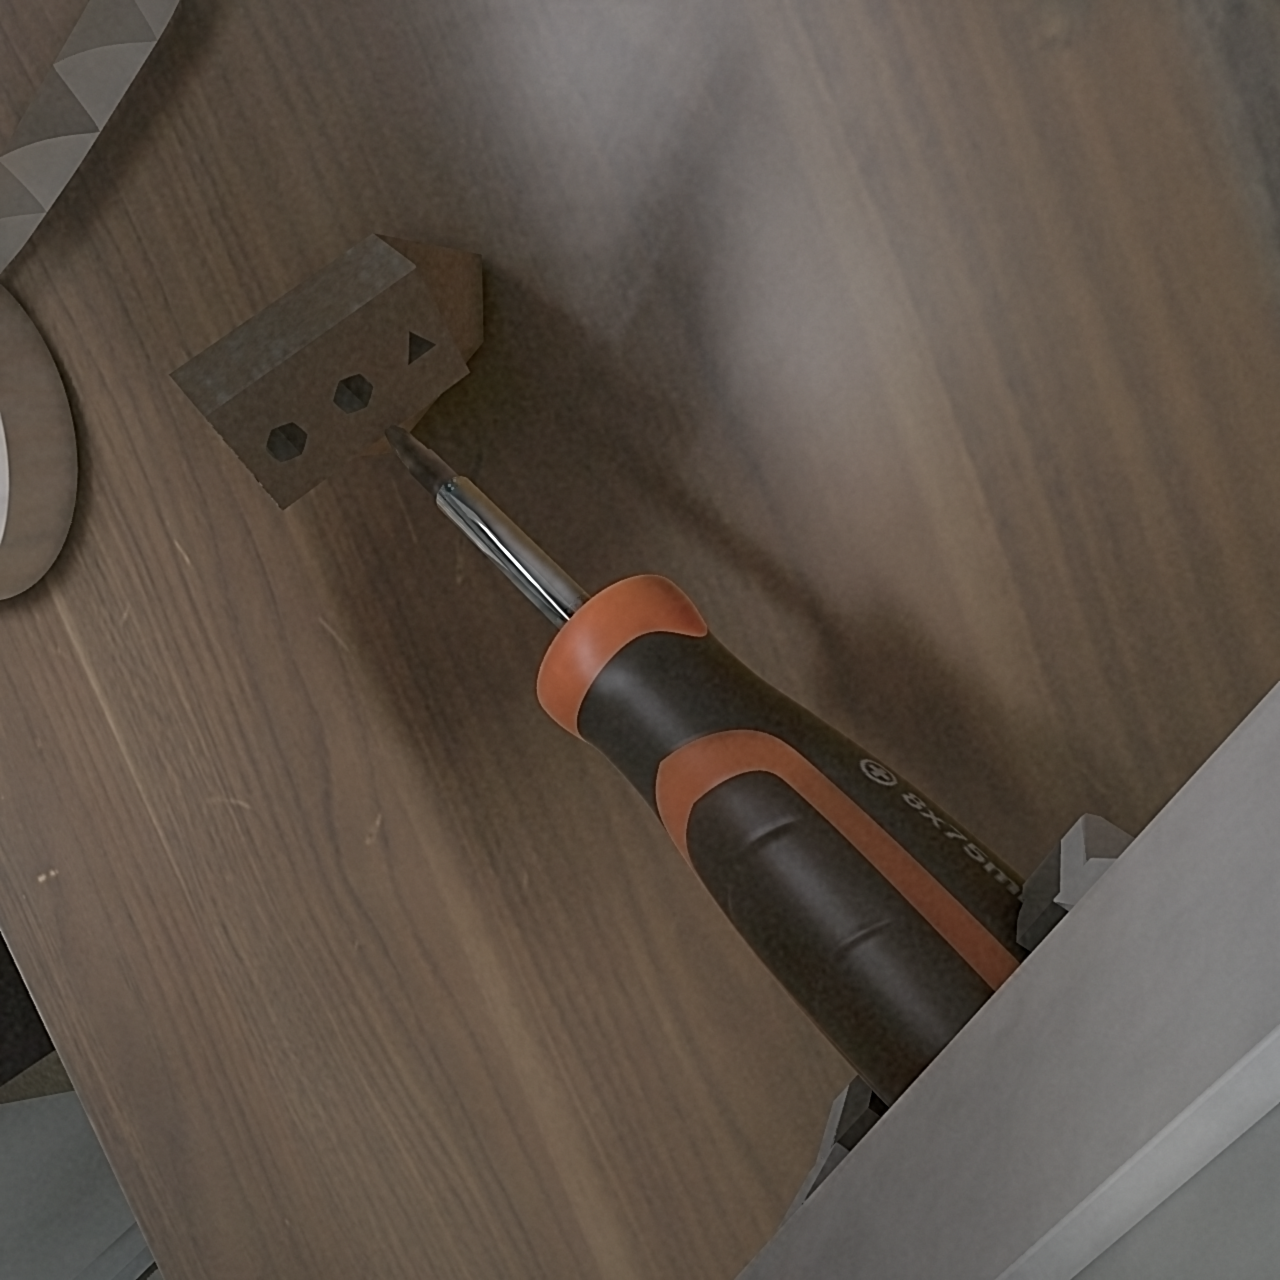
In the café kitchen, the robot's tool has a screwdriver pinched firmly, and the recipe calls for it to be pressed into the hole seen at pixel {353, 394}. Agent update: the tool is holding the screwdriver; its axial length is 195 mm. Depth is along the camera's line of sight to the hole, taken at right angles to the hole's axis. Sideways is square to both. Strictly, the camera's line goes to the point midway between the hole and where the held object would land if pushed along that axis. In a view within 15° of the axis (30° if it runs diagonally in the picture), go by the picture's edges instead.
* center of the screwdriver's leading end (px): (389, 430)
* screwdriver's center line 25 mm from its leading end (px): (454, 494)
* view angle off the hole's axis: 36°
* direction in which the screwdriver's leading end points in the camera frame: [-0.64, -0.61, 0.46]
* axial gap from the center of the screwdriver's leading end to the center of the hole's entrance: 8 mm
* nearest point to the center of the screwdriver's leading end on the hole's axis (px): (371, 411)
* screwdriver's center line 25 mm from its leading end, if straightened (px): (448, 487)
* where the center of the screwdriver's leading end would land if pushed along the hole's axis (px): (371, 413)

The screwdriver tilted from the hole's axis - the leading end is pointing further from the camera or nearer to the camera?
nearer

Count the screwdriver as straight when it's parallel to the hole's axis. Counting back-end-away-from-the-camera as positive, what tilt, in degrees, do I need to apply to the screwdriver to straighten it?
-6 degrees

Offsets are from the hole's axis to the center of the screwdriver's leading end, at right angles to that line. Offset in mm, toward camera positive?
-7 mm

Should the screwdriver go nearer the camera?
Yes

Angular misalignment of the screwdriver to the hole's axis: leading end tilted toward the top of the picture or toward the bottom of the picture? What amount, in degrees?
0°

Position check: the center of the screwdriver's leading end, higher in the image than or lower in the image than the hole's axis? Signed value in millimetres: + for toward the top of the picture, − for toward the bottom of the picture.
0
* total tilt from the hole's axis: 7°
